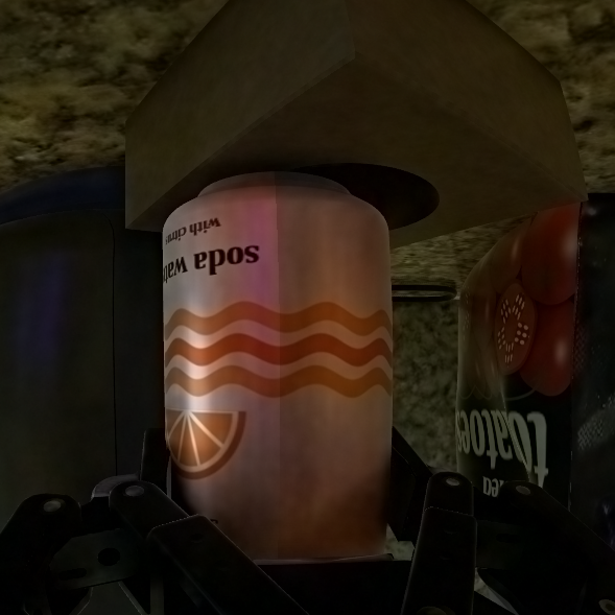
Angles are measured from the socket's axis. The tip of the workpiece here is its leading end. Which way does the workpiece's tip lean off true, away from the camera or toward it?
Toward
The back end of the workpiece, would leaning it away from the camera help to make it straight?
No
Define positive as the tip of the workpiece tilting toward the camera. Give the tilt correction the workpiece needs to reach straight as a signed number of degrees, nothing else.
-3
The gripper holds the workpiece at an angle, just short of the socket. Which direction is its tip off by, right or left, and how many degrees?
Right, 2 degrees
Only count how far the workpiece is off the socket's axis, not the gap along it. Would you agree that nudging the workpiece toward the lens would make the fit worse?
Yes
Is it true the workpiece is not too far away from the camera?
Yes
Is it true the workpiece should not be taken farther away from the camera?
No
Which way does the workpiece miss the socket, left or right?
left
